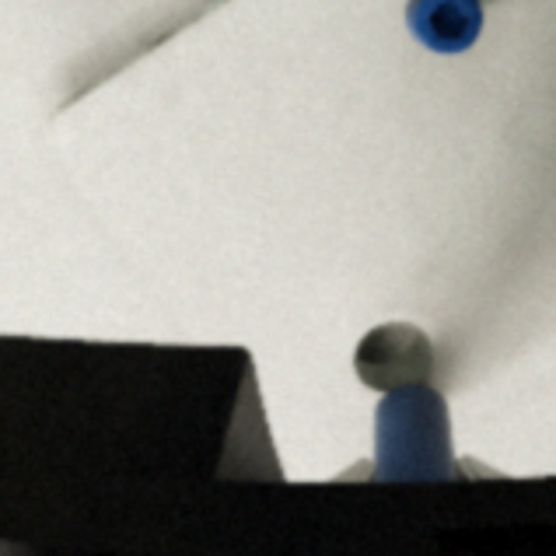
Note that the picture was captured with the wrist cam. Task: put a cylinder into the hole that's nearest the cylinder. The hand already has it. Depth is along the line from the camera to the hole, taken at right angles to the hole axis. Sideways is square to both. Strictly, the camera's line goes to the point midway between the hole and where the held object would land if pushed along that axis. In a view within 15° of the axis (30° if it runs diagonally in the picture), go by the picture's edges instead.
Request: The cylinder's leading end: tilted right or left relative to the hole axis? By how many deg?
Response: 12° right
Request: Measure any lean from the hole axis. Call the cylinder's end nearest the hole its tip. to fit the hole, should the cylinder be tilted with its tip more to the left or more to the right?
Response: left
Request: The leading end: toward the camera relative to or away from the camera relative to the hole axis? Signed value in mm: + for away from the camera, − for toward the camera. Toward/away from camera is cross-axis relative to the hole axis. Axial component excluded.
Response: 10
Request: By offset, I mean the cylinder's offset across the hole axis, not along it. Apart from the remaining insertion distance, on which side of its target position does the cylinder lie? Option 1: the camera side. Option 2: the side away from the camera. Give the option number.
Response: 2
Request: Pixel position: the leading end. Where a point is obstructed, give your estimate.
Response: (411, 414)
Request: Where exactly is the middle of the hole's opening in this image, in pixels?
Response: (394, 357)
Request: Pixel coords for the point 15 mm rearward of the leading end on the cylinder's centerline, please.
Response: (413, 453)
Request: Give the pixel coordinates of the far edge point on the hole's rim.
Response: (409, 388)
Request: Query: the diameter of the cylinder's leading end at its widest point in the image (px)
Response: 76
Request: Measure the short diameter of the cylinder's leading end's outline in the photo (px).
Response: 63
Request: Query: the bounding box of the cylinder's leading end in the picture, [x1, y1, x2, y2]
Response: [374, 382, 449, 445]
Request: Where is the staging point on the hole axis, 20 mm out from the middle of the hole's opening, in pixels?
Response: (417, 403)
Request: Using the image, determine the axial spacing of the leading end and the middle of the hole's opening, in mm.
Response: 8
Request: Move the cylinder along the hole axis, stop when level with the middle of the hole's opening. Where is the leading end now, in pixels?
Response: (403, 396)
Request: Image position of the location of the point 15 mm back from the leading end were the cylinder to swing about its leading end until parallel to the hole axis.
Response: (430, 452)
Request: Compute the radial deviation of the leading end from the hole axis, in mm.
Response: 10
